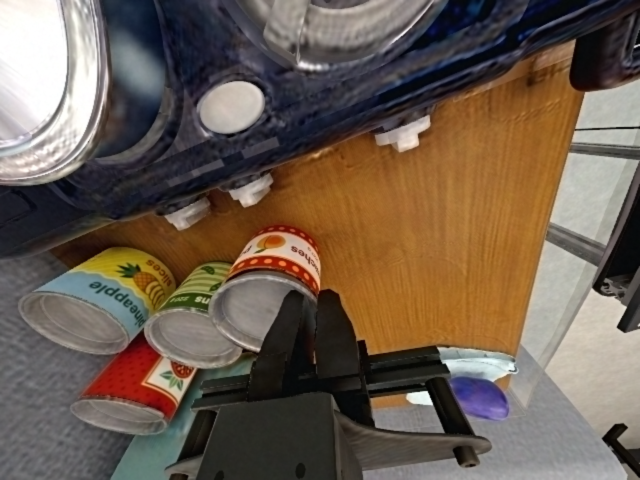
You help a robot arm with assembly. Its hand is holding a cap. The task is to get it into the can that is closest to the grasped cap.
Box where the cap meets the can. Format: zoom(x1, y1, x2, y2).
zoom(190, 210, 370, 390)
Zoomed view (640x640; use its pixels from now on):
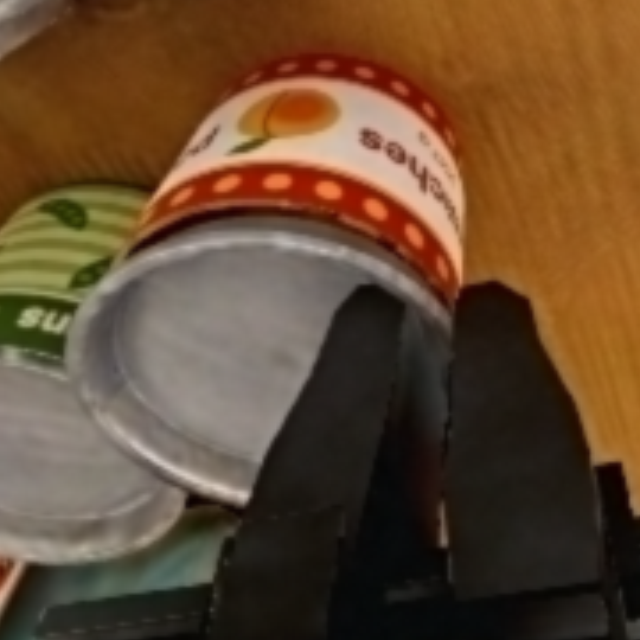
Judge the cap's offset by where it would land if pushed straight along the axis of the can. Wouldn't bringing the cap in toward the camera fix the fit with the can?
No
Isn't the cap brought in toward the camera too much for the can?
Yes
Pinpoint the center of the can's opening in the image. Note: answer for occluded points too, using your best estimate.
(281, 341)
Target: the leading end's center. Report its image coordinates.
(287, 351)
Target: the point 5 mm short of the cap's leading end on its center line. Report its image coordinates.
(280, 374)
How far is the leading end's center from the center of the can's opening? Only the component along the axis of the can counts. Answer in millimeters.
4.8 mm
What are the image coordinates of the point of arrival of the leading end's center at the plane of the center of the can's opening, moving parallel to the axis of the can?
(293, 330)
